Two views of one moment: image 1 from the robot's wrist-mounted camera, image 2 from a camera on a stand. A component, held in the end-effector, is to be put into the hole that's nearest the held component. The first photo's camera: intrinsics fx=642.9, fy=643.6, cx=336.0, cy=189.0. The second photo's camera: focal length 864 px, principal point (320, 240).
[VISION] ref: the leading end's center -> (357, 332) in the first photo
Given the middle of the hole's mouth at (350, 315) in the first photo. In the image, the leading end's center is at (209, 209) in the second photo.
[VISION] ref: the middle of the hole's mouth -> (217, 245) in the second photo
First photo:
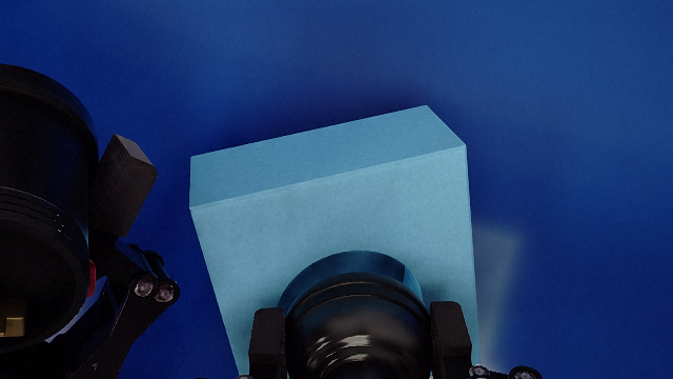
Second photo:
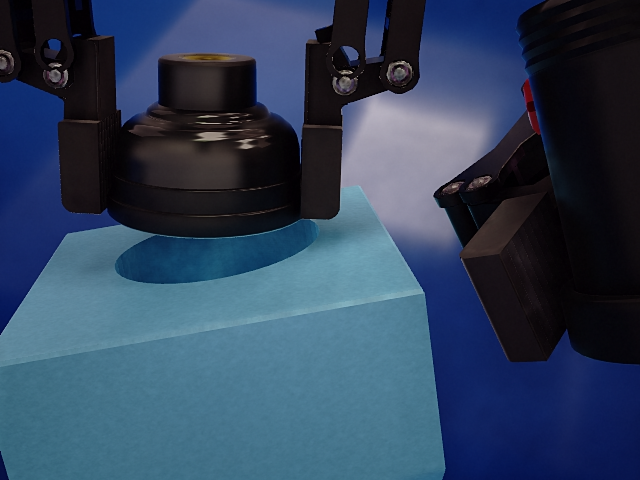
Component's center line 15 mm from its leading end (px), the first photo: (359, 370)
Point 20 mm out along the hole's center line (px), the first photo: (366, 361)
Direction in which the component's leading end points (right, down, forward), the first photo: [-0.02, -0.45, 0.89]
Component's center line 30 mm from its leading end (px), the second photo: (207, 63)
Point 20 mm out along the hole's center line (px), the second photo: (199, 152)
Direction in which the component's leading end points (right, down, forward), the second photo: [-0.03, 0.95, 0.30]
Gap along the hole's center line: 7.8 mm
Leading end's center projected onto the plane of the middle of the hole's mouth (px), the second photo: (216, 245)
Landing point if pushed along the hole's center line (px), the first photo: (351, 315)
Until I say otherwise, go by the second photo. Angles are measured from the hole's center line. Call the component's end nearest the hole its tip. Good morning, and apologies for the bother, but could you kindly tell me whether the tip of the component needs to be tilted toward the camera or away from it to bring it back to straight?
Toward
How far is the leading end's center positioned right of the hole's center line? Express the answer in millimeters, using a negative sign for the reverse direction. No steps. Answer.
-0.3
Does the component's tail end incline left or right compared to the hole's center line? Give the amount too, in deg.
Right, 10 degrees
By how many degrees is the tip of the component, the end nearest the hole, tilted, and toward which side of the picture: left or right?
10° to the left
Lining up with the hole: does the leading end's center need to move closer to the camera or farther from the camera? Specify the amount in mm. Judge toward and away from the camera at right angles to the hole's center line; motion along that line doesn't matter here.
Closer, 0.2 mm
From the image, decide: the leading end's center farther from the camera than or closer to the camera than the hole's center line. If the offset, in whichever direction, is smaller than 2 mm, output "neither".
neither
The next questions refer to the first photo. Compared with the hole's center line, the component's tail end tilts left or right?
Left
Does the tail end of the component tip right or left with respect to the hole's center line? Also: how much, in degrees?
Left, 10 degrees
